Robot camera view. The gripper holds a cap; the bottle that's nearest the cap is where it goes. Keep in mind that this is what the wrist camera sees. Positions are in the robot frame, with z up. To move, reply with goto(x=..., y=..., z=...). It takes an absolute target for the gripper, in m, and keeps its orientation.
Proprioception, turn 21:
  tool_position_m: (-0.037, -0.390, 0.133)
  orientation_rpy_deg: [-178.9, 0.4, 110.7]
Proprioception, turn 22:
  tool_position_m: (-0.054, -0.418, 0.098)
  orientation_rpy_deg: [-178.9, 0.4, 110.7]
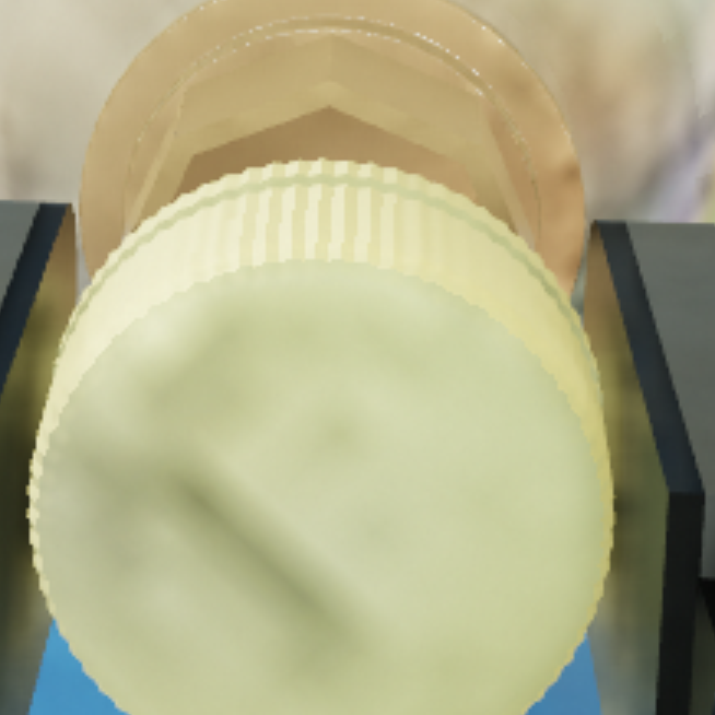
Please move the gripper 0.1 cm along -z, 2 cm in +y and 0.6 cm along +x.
goto(x=-0.048, y=-0.398, z=0.097)

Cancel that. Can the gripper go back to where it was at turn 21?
goto(x=-0.037, y=-0.390, z=0.133)

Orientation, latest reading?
[-178.9, 0.4, 110.7]
